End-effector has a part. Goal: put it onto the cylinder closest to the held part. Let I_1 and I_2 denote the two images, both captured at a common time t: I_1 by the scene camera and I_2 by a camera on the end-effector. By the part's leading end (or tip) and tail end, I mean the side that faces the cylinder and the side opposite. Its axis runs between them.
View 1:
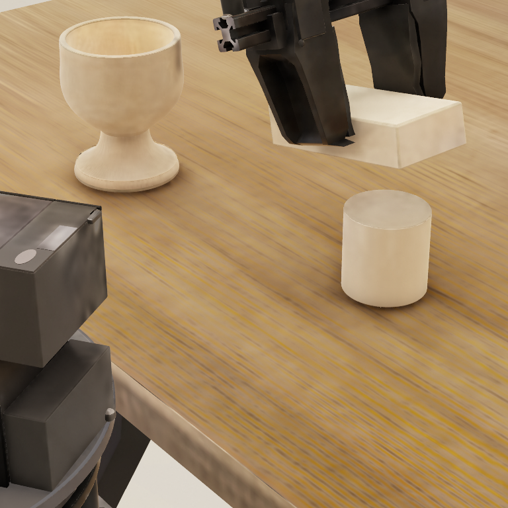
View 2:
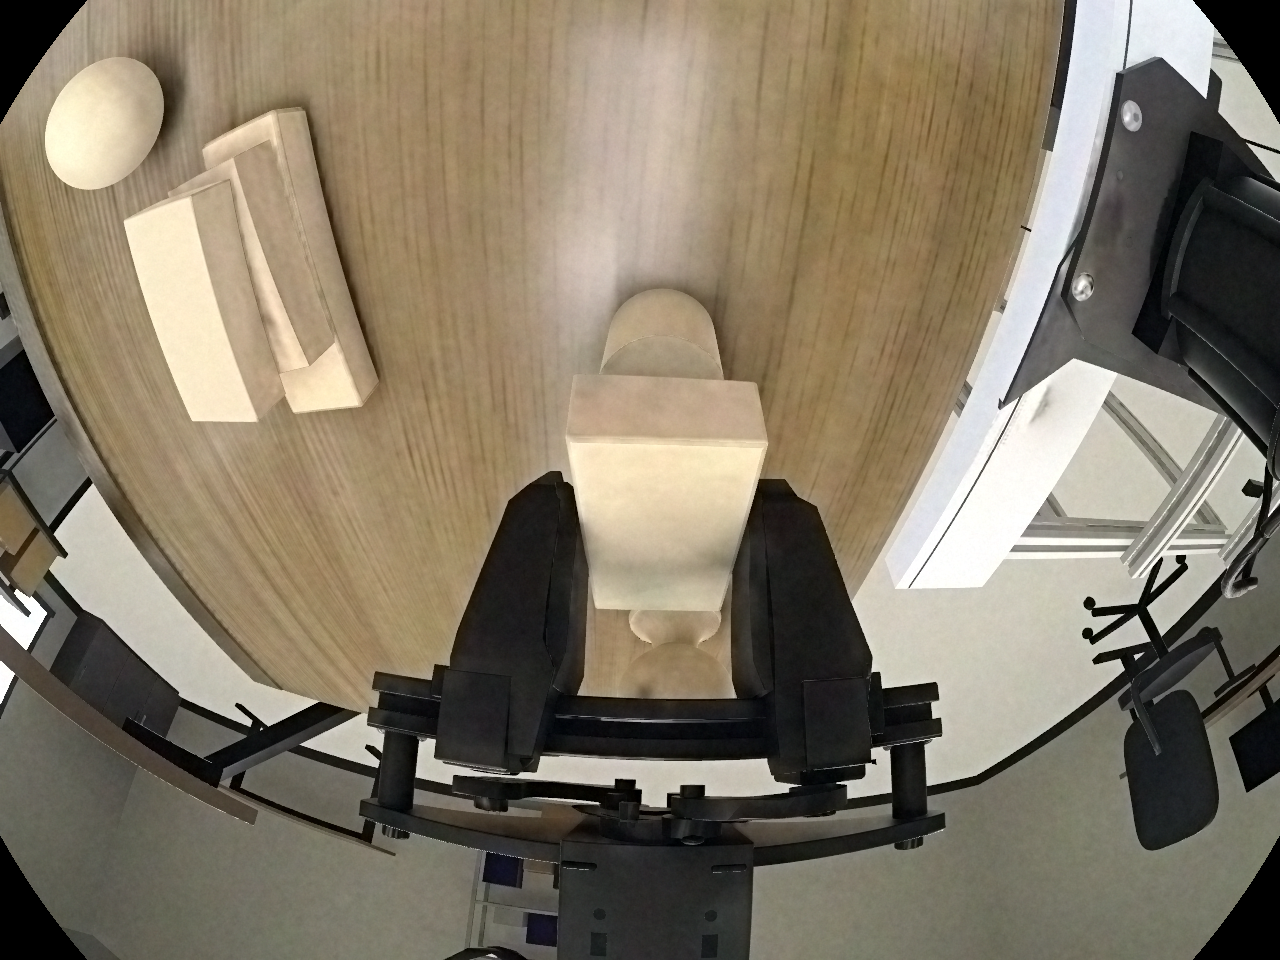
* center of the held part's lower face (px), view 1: [367, 144]
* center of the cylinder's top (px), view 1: [387, 208]
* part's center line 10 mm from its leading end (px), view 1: [364, 115]
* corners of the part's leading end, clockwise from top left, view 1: [272, 144], [336, 121], [467, 144], [401, 170]
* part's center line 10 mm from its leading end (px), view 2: [661, 529]

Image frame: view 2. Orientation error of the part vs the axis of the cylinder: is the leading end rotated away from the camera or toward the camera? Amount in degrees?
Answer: toward, 10°

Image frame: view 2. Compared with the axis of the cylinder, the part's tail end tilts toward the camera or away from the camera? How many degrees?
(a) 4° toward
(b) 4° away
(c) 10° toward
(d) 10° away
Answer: d

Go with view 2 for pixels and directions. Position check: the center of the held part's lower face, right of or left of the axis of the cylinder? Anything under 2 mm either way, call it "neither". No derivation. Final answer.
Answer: neither

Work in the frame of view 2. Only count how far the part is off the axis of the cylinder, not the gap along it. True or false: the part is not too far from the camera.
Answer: False

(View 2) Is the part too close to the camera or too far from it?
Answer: Too far
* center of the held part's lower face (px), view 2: [662, 488]
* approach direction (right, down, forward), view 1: [0.01, 0.88, 0.47]

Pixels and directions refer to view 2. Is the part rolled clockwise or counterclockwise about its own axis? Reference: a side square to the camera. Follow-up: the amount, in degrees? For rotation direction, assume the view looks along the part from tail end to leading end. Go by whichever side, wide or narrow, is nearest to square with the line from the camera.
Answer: clockwise, 1°

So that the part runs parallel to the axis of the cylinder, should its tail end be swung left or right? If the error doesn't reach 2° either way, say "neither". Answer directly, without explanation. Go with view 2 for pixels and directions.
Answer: neither
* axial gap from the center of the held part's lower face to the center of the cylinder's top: 20.1 mm
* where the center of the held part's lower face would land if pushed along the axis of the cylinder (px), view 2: [662, 431]
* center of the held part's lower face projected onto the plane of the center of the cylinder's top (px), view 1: [365, 198]
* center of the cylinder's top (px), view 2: [660, 394]
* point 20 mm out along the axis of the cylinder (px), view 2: [660, 449]
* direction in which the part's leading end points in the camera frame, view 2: [0.03, -0.79, 0.62]
